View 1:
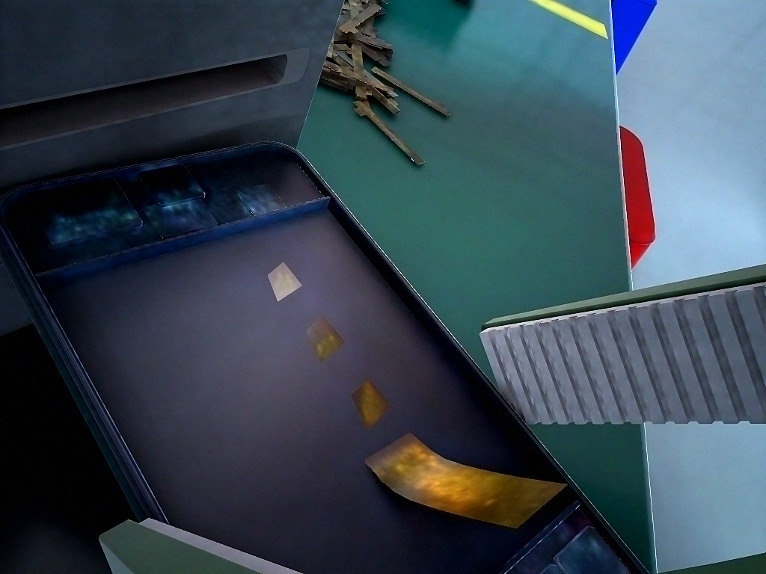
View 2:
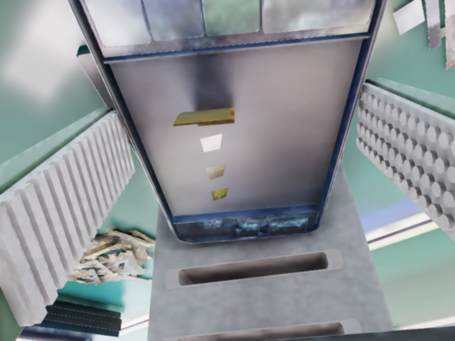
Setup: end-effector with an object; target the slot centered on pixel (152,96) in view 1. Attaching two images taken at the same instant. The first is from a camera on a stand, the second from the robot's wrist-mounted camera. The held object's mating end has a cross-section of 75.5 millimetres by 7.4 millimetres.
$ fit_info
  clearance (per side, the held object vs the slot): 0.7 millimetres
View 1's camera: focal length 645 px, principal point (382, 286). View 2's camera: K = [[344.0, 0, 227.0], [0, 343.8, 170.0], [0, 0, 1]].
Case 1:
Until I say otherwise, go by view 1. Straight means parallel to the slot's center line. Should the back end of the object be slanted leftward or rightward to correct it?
It should be slanted rightward.
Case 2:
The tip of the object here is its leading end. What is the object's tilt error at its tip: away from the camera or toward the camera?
The tip is off by 4° away from the camera.
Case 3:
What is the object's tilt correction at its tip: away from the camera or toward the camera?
The tip needs 4° toward the camera.
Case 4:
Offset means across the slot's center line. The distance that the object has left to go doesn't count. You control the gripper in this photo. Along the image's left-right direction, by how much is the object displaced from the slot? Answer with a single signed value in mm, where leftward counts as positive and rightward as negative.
+11 mm
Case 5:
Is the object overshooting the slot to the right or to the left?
left
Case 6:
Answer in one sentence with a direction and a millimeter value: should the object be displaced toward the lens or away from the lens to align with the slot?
It should be displaced 14 mm toward the lens.
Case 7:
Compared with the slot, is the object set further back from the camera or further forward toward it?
Further back
